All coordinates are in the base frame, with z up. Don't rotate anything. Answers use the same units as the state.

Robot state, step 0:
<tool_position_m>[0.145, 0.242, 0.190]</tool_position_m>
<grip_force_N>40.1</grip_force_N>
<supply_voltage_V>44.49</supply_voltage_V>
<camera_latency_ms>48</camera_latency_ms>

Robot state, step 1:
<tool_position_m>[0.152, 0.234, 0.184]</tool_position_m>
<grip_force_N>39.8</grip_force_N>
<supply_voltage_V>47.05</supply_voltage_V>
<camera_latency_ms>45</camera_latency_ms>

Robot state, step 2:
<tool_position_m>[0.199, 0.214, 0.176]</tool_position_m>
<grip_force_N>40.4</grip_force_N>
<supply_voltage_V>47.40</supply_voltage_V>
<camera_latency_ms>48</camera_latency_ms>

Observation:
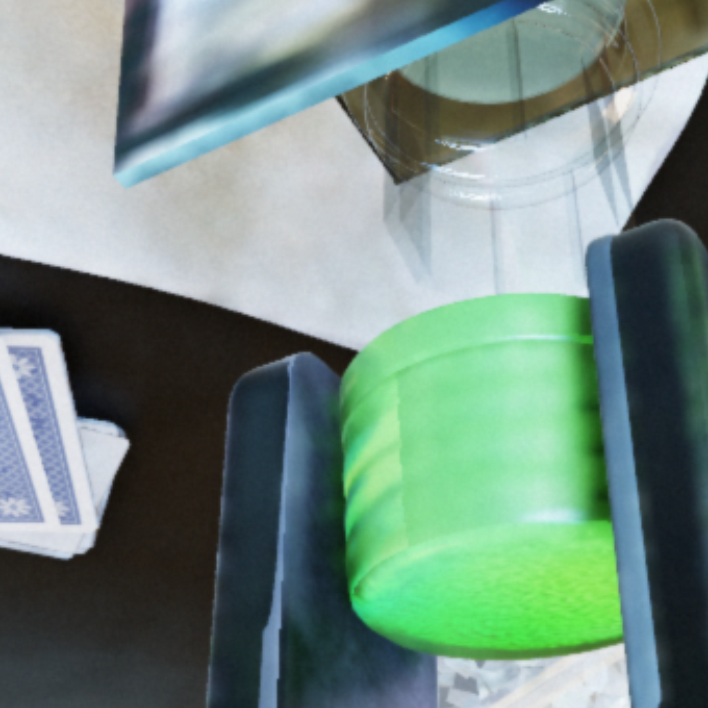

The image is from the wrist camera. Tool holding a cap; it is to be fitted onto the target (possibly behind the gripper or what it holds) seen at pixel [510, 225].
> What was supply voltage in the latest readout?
47.40 V
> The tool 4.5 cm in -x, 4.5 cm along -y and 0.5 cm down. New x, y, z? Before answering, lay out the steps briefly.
Now at [0.199, 0.214, 0.176]
Move by [-0.045, -0.045, -0.005]
x: 0.199 - 0.045 = 0.154
y: 0.214 - 0.045 = 0.169
z: 0.176 - 0.005 = 0.171
Answer: [0.154, 0.169, 0.171]
